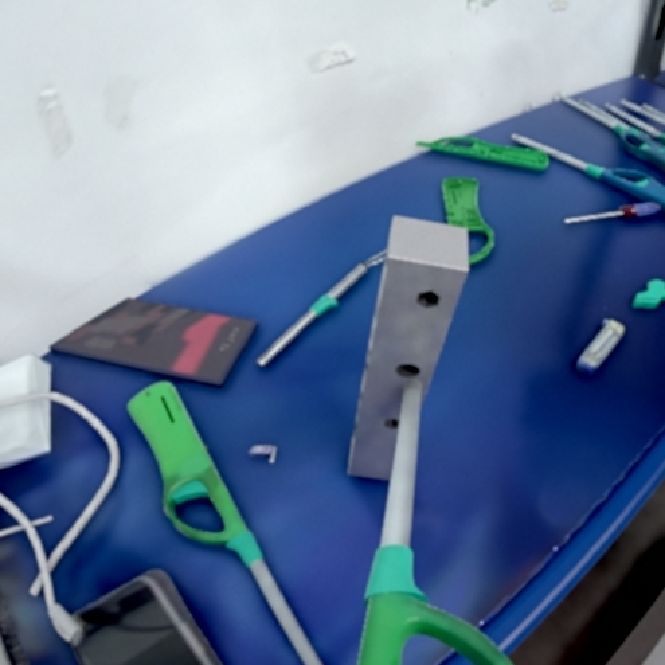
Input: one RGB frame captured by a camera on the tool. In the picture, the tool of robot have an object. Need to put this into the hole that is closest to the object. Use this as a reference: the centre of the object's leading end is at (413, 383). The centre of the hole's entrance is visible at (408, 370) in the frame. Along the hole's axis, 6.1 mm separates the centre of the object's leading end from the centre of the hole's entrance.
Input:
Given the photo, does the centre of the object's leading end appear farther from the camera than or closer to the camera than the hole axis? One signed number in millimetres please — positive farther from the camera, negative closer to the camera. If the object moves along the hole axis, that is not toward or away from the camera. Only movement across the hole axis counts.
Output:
1.8
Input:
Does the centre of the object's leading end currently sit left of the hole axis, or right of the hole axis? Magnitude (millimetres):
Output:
3.0 mm right
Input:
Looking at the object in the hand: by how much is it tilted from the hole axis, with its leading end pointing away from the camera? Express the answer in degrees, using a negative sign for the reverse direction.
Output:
24
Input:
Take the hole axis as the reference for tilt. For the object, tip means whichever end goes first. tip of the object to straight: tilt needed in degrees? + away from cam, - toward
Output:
-24°
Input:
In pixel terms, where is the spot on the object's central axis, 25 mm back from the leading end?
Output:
(412, 412)
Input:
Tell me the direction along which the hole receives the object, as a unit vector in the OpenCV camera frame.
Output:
[0.05, -0.77, 0.64]
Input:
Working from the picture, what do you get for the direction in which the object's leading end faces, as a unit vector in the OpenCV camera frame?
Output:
[0.02, -0.45, 0.89]
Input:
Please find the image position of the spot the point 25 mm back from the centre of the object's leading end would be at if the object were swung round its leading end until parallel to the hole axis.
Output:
(410, 428)
